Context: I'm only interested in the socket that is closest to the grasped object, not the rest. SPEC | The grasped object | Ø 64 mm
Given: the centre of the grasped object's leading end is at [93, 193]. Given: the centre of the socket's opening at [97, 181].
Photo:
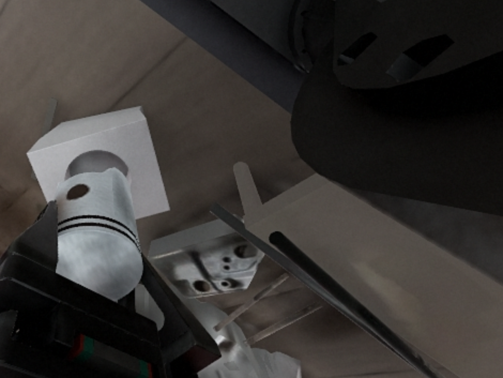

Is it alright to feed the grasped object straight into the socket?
No. Tilt the grasped object's rear end 8 degrees nearer to the camera, pivoting on its leading end. Move the grasped object 3.1 mm to the right and 6.7 mm further from the camera. Then push it straight in.
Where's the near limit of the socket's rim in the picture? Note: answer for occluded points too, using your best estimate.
[100, 150]
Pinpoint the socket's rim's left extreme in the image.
[64, 179]
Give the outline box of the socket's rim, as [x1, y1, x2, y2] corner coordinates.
[64, 150, 131, 210]
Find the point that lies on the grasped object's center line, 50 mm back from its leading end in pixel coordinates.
[91, 238]
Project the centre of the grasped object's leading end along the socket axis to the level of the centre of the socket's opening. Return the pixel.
[95, 175]
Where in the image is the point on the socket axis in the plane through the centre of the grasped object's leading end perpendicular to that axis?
[96, 200]
